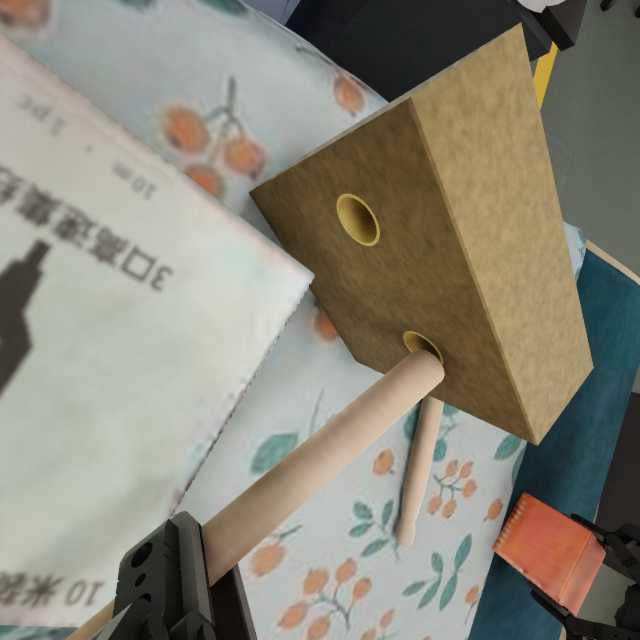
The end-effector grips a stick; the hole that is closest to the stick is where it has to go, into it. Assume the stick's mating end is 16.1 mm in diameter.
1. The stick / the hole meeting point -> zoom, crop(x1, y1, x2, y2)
crop(320, 270, 530, 480)
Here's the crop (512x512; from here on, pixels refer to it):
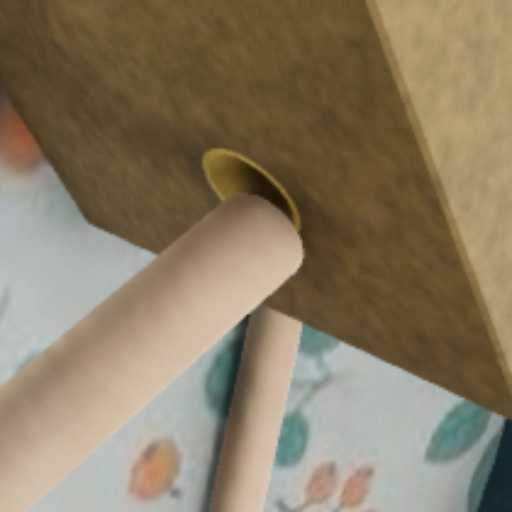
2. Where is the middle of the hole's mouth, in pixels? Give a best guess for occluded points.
(249, 193)
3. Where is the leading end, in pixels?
(277, 220)
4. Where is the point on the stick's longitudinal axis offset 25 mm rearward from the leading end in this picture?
(171, 310)
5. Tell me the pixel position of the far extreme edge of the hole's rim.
(235, 209)
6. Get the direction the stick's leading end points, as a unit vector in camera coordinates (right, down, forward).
[0.78, -0.56, 0.27]
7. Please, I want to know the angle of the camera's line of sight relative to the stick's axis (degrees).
63.7
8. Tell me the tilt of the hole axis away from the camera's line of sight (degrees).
64.3
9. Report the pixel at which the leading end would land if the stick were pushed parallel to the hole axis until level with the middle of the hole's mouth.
(284, 212)
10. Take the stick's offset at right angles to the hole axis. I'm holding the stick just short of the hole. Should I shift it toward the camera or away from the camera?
I should shift it away from the camera.
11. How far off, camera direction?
3.6 mm too close to the camera.
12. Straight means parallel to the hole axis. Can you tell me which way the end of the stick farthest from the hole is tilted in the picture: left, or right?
Left
